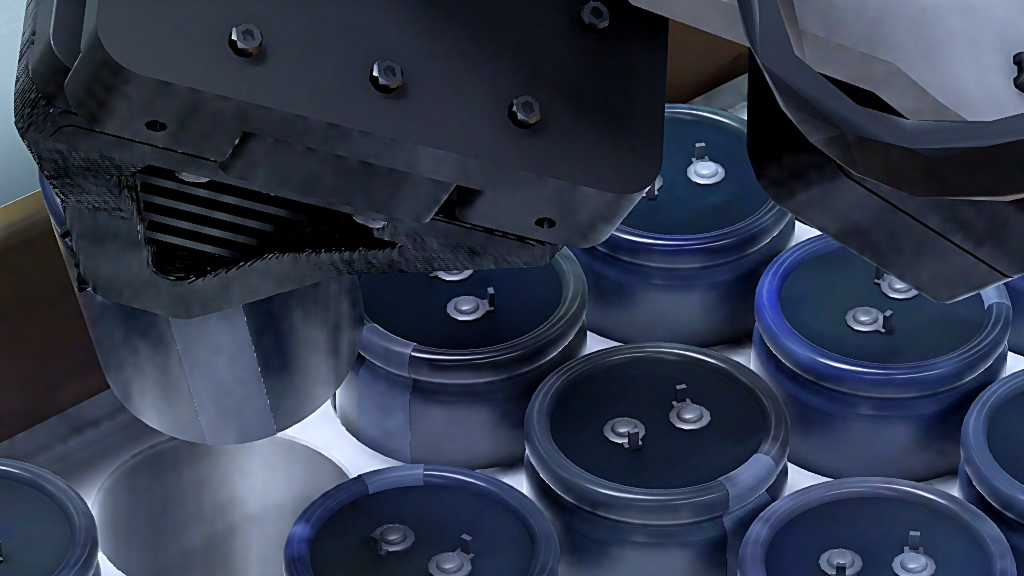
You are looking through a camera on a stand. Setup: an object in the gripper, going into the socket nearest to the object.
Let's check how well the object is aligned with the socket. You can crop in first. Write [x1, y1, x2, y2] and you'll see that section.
[0, 86, 490, 576]
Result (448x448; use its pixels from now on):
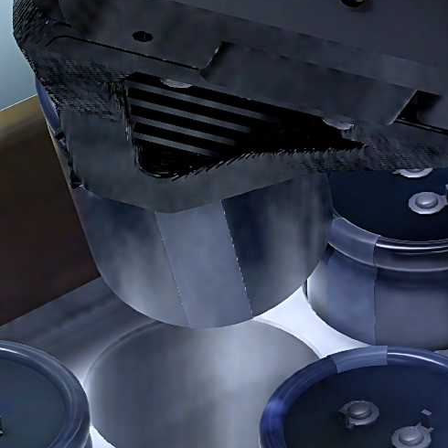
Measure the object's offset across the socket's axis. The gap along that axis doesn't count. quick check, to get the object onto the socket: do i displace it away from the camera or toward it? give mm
away from the camera, 1 mm
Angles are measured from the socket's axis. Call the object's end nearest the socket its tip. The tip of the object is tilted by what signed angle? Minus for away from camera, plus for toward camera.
-24°
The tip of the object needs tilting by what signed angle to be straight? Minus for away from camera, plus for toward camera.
+24°
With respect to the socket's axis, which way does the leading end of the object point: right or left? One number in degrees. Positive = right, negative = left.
6
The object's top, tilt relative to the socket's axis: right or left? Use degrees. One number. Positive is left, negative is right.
6
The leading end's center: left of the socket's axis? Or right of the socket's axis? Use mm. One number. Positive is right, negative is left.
2
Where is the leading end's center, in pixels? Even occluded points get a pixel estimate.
(211, 221)
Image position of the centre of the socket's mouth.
(207, 389)
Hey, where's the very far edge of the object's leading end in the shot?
(199, 116)
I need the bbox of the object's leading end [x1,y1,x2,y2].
[89, 115, 333, 331]
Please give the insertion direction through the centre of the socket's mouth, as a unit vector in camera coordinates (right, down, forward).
[0.00, 0.81, 0.59]
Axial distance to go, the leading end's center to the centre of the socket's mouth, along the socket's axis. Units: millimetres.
34 mm
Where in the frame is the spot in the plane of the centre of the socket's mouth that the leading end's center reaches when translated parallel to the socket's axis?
(220, 391)
